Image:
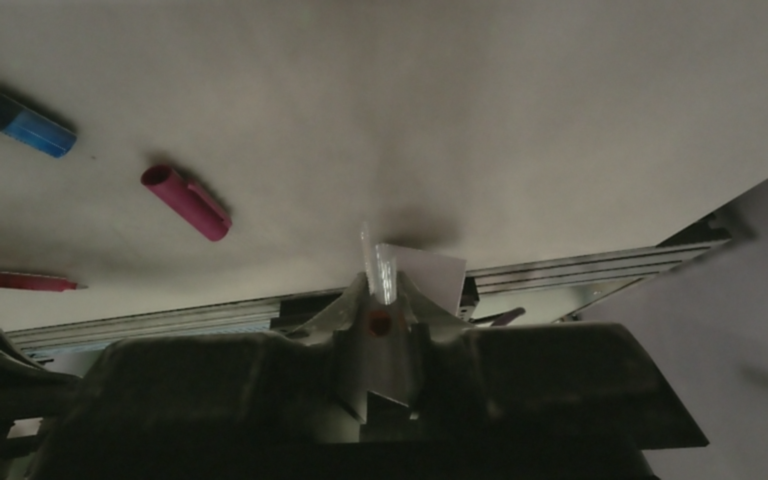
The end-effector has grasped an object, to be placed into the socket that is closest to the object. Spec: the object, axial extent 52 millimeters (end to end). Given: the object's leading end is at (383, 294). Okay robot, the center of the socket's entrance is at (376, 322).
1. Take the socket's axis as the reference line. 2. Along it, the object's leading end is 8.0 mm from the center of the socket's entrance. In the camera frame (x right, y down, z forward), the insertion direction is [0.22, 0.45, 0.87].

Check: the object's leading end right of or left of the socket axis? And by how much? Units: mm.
6.1 mm right
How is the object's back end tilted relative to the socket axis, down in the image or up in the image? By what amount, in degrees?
16 deg up
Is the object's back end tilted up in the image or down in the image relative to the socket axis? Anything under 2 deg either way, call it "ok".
up
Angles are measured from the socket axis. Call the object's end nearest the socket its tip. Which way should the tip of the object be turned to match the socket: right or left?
Right
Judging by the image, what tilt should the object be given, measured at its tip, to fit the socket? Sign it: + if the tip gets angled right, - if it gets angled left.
9°
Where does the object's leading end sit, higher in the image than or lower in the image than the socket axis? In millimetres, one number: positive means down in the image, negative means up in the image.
-13.8
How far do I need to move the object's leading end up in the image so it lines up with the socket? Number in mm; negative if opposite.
-13.8
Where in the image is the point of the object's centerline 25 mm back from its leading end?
(380, 266)
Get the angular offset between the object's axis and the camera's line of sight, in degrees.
32
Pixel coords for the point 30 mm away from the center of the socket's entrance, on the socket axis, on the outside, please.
(360, 311)
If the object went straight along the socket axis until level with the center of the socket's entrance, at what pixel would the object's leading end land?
(386, 297)
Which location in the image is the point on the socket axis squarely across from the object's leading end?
(372, 320)
